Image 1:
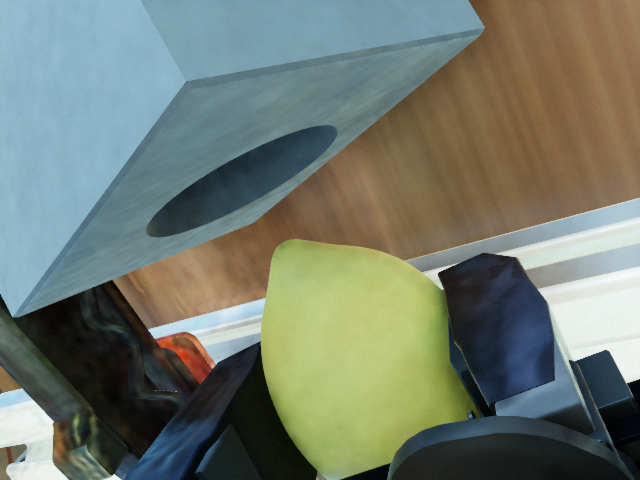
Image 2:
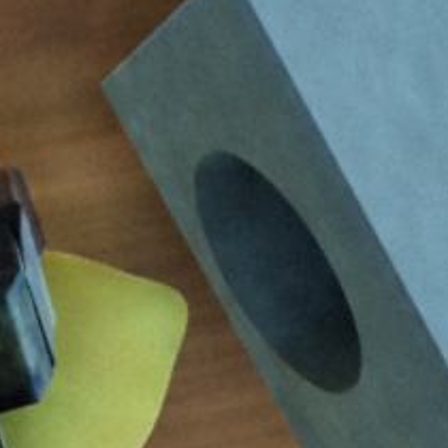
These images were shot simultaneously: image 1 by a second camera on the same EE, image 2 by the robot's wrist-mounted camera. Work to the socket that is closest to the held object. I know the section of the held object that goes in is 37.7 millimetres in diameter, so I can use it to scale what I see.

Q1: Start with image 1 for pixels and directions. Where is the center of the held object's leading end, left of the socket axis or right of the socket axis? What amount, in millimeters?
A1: 0.4 mm right

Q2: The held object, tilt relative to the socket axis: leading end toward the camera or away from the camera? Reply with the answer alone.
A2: toward

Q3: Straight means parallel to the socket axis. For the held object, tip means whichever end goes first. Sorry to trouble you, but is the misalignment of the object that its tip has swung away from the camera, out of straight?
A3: No

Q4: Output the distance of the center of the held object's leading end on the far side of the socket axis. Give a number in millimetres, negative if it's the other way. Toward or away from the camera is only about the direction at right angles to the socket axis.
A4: 4.1

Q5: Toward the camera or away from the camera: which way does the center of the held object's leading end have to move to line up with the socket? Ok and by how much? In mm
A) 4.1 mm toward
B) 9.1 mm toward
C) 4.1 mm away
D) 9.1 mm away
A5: A

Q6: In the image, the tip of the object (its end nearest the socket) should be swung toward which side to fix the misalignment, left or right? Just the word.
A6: right
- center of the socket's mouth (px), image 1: (244, 183)
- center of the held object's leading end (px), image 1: (281, 243)
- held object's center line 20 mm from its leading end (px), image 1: (342, 327)
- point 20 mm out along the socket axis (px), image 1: (298, 278)
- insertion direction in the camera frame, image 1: [-0.49, -0.87, 0.08]
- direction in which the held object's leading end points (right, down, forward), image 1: [-0.59, -0.80, -0.09]
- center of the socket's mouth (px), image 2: (273, 274)
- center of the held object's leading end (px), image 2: (185, 300)
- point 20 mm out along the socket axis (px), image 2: (156, 343)
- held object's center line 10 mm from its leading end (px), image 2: (122, 332)
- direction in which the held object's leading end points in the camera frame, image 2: [0.89, -0.45, 0.06]
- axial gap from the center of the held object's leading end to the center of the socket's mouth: 12.4 mm
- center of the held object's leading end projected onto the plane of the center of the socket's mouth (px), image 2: (256, 258)
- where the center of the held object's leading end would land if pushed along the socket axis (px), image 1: (249, 186)

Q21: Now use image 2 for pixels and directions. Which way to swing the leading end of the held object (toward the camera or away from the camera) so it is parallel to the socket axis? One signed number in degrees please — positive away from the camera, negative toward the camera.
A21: 11.0

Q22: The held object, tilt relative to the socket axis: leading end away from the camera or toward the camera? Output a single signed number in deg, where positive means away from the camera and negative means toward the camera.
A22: -11.0
